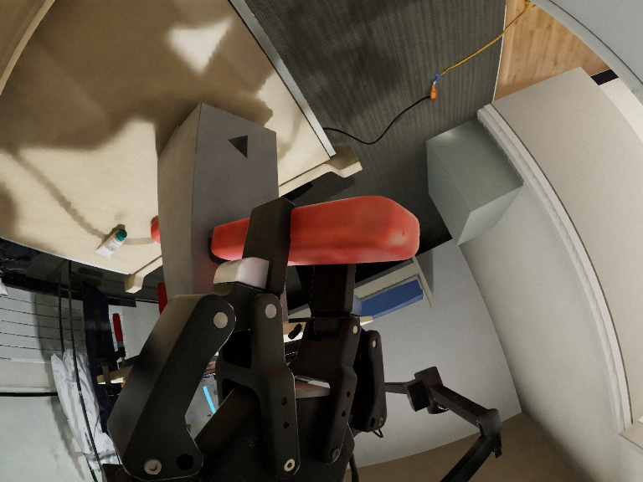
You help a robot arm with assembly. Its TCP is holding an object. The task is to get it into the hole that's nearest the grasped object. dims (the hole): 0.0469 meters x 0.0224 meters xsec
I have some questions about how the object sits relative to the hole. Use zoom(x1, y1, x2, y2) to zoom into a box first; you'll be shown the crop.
zoom(110, 50, 460, 400)
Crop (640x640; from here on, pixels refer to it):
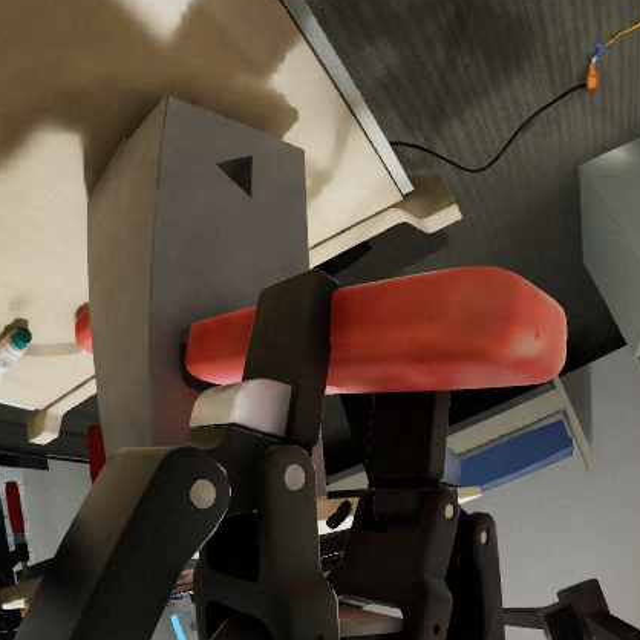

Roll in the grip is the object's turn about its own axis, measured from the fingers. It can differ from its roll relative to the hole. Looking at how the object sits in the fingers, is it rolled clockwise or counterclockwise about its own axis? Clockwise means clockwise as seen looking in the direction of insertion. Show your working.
Across its leading end, its midline runs from (241, 389) to (249, 331)
Square in the fingers, that would run from (237, 388) to (252, 332)
So it's rolled about 7° counterclockwise
Answer: counterclockwise

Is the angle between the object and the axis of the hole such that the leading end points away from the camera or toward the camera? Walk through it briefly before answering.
If it were straight, the object would be seen about 36° from end-on
It's seen about 32° from end-on
Its rear end leans 36 - 32 = 4° toward the camera, so its leading end points away from the camera
Answer: away

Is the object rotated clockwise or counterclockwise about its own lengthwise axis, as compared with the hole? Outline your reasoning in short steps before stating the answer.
Across its leading end, its midline runs from (241, 389) to (249, 331)
Matched to the hole, that would run from (244, 389) to (245, 331)
So it's rolled about 8° clockwise
Answer: clockwise

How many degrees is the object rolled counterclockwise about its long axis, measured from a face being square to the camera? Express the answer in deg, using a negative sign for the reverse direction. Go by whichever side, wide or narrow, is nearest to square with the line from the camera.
-17

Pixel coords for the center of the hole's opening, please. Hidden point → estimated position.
(241, 360)

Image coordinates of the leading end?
(245, 360)

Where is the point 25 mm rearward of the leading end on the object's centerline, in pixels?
(289, 354)

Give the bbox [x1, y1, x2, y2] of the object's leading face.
[181, 315, 300, 399]

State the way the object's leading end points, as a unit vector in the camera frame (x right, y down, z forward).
[-0.73, 0.08, 0.68]

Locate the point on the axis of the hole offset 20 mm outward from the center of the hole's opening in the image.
(278, 349)

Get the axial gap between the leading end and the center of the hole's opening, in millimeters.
2.0 mm

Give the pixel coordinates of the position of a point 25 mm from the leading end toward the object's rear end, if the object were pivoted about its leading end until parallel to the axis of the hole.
(292, 345)

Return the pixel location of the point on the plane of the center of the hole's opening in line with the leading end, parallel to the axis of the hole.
(241, 361)
